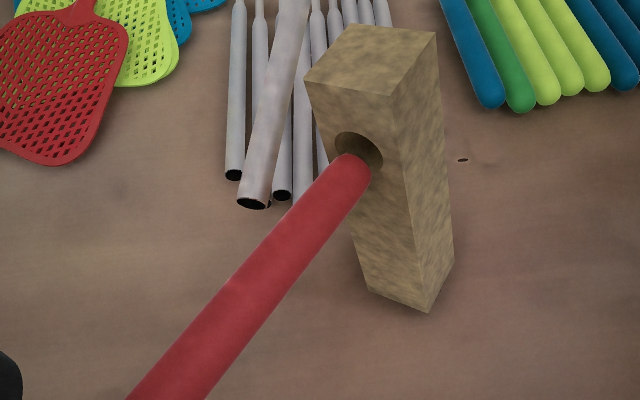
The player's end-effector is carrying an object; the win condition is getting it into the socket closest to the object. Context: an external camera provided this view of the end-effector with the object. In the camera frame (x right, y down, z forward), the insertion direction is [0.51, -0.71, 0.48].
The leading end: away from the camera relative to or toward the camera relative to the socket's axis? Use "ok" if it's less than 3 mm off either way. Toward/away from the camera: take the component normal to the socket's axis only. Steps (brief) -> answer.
Leading end at [355, 167], socket at [358, 152]
Gap along the axis ≈ 1.2 mm
Pushed straight in, it lands at [357, 164]
Its miss has a component of 10.4 px away from the camera
Scale that way ≈ 1.97 px/mm
Offset = 10.4 / 1.97 = 5.3 mm
So: away
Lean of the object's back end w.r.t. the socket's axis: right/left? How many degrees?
4 deg left
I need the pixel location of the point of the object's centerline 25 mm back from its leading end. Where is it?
[306, 227]
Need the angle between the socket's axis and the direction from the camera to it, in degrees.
55
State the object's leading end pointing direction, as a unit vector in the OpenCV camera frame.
[0.56, -0.68, 0.47]
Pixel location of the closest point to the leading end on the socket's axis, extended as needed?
[356, 155]
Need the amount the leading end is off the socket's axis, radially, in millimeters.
5.6
